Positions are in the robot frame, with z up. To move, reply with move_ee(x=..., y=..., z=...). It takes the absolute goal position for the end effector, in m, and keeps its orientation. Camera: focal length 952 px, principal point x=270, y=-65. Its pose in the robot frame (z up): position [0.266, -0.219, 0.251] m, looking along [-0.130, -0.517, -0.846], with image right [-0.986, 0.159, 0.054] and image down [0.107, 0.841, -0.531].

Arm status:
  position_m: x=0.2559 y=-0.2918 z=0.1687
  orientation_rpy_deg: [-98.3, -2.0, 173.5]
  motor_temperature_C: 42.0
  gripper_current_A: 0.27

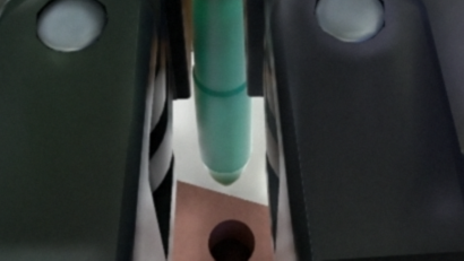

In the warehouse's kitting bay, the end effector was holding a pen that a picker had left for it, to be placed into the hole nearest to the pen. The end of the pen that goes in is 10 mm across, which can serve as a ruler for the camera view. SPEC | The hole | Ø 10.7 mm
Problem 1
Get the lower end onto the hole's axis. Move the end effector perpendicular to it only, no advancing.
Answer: move_ee(x=0.2547, y=-0.2879, z=0.1687)

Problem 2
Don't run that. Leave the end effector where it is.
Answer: move_ee(x=0.2559, y=-0.2918, z=0.1687)
